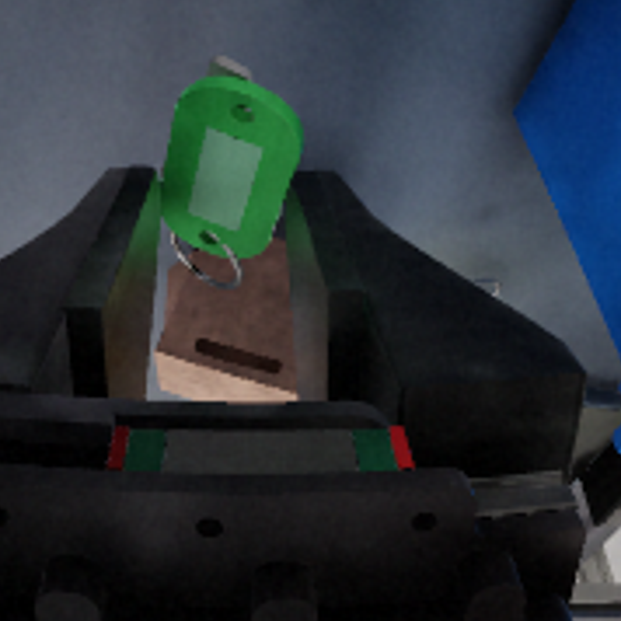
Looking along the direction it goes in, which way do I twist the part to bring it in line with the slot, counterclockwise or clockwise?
Twist it 20° counterclockwise.
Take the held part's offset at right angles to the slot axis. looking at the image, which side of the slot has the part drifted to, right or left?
left
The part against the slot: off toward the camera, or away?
away
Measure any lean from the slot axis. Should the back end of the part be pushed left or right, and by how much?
Left, 7°
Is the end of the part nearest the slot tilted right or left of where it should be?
left
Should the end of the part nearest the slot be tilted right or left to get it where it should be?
right
